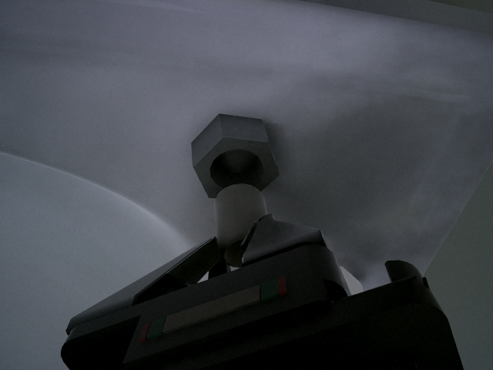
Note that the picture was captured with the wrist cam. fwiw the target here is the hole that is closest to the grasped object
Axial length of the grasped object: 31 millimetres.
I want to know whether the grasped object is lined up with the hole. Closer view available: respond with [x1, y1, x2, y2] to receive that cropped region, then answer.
[160, 110, 310, 260]
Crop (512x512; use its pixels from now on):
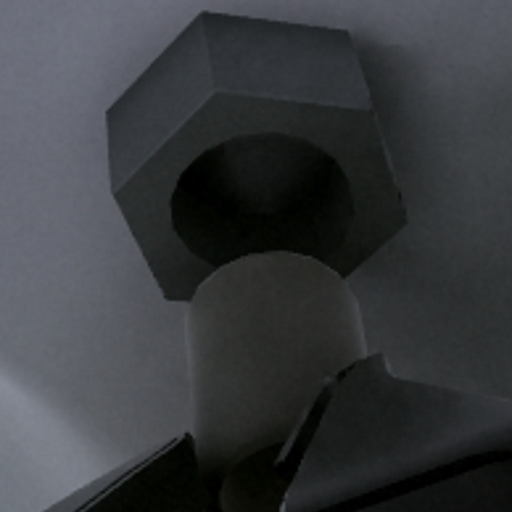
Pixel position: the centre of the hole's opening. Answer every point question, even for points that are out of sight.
(264, 209)
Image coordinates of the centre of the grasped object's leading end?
(272, 312)
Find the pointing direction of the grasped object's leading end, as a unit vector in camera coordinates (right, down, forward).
[-0.13, -0.65, 0.74]
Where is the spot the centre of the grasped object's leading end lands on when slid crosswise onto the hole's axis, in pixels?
(270, 243)
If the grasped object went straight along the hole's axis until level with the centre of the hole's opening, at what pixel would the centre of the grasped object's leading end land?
(266, 277)
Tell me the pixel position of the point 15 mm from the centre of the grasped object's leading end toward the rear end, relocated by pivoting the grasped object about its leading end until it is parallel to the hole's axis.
(286, 390)
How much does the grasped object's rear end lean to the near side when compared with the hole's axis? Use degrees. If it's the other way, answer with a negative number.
-1
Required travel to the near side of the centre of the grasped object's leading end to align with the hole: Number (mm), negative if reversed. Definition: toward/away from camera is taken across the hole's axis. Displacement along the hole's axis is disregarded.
12
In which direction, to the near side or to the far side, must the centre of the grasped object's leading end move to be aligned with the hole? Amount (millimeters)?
12 mm to the near side
